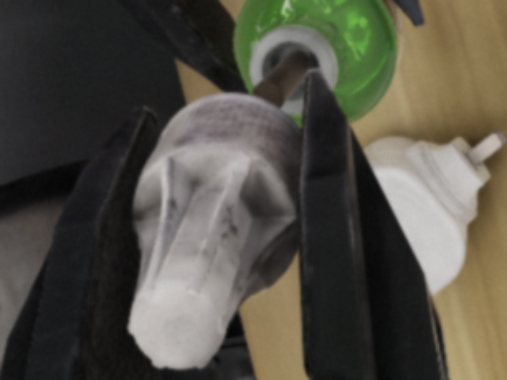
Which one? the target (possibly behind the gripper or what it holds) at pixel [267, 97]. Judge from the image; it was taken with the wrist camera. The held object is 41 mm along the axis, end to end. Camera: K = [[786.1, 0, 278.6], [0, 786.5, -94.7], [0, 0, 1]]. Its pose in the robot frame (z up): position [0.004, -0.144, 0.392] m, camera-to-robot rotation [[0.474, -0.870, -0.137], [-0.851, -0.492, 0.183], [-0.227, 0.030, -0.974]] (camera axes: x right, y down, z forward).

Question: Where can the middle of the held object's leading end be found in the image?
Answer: (235, 169)

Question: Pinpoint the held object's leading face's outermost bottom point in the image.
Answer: (237, 244)

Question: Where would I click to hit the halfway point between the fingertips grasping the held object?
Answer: (229, 109)

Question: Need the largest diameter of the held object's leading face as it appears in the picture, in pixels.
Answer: 163

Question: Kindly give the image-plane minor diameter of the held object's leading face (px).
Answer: 148

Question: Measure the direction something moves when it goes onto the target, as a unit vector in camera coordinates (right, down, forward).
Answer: [0.23, -0.03, 0.97]

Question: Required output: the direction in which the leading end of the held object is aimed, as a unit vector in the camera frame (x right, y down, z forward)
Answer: [0.13, -0.16, 0.98]

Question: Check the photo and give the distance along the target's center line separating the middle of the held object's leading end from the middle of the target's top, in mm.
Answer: 29.2

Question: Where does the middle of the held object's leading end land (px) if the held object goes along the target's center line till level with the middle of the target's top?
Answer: (274, 119)

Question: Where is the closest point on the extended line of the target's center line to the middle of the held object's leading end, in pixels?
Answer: (226, 142)

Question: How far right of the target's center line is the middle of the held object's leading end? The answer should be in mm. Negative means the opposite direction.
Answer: 1.5

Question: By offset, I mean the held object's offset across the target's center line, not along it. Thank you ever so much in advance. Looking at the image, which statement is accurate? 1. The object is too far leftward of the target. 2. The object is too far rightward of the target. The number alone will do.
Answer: 2

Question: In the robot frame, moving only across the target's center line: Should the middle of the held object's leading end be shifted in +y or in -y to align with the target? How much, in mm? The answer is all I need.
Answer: 3.5 mm +y

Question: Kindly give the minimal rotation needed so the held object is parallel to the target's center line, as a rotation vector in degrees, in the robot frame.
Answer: [-9, 3, 0]

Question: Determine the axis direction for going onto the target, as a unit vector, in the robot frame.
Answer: [0.00, 0.00, -1.00]

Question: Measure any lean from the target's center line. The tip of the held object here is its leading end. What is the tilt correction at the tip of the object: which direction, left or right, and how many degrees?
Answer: Right, 6°

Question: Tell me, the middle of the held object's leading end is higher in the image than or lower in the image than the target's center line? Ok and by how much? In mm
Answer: 4.5 mm lower

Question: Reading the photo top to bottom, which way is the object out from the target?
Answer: Toward the bottom

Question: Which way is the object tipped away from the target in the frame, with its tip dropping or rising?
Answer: rising
